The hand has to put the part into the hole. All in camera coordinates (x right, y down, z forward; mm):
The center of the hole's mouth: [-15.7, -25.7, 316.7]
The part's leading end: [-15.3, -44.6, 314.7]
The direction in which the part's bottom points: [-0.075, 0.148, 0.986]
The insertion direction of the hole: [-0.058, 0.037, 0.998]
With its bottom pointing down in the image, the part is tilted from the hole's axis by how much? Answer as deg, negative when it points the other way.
+6.4
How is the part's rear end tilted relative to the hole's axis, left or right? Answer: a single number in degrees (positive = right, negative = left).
+1.0
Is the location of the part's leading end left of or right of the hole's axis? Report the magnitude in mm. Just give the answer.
0.2 mm right
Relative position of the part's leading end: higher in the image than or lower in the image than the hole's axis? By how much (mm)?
18.8 mm higher
